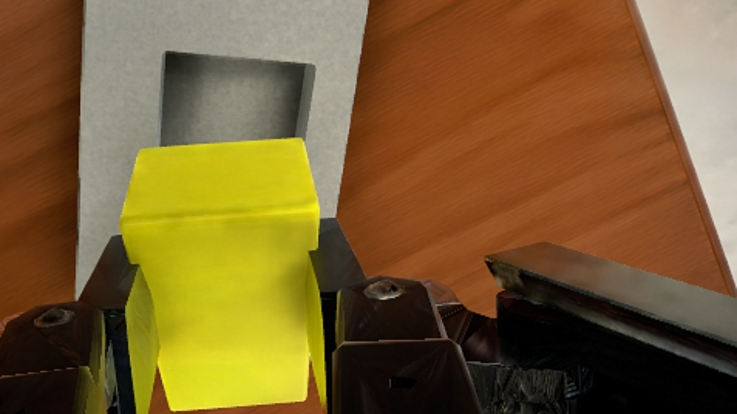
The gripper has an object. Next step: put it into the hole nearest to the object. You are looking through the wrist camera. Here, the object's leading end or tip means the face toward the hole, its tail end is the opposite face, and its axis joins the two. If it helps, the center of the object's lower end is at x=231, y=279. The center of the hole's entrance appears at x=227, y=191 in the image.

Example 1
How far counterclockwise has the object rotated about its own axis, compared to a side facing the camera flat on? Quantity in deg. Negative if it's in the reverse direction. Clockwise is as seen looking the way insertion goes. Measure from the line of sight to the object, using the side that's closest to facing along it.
2.7
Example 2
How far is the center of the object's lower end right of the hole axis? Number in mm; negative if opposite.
0.2
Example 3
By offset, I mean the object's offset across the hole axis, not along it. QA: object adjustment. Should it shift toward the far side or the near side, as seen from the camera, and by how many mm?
Near side, 5.5 mm
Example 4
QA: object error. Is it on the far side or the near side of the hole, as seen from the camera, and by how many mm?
Far side, 5.5 mm
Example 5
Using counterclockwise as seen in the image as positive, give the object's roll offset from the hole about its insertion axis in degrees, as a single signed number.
9.1
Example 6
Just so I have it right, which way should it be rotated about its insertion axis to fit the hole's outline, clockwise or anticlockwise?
Clockwise
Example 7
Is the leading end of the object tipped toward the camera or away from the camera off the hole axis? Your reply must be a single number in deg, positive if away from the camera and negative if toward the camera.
-3.5
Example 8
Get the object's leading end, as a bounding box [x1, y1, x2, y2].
[137, 134, 310, 403]
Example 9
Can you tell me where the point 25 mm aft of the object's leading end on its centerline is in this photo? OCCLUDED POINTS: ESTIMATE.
x=233, y=367
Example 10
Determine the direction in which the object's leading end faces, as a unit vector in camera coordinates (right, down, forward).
[-0.07, -0.40, 0.91]
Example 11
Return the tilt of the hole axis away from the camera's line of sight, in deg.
24.3°
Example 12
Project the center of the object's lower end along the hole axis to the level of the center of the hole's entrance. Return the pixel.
x=229, y=213
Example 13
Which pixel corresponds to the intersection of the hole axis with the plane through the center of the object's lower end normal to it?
x=229, y=254
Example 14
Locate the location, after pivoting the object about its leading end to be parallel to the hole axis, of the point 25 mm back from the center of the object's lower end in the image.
x=235, y=359
